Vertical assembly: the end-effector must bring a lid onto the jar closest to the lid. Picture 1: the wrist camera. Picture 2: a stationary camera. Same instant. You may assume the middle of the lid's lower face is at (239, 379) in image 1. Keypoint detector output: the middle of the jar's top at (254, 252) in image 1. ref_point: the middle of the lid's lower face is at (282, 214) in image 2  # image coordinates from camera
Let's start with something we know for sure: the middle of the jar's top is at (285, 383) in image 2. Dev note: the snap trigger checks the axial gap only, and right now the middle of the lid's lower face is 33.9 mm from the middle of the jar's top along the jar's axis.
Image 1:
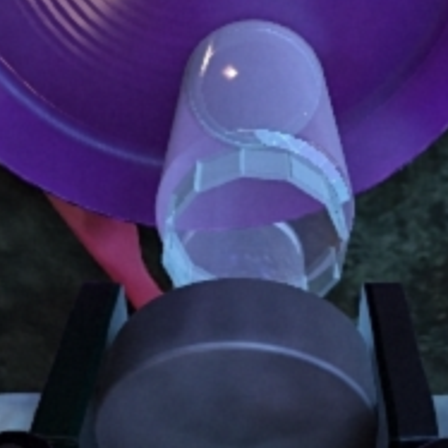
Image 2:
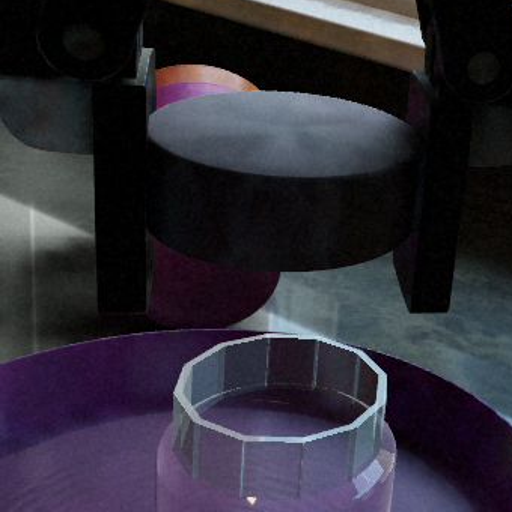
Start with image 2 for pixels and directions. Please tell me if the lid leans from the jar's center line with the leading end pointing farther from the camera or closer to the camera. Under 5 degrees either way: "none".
none
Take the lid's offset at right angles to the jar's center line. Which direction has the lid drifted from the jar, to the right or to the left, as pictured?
It has drifted to the left.
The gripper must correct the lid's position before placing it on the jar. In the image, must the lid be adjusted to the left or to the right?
To the right
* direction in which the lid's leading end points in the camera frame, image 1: [0.12, -0.36, 0.93]
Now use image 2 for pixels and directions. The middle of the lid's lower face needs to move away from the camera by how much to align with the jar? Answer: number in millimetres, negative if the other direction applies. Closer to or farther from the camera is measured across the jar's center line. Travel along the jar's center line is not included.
2.6
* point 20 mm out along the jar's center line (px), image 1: (254, 315)
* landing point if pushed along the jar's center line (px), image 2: (271, 391)
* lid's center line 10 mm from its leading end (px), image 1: (236, 424)
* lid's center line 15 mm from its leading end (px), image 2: (287, 129)
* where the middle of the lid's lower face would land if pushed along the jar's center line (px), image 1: (243, 263)
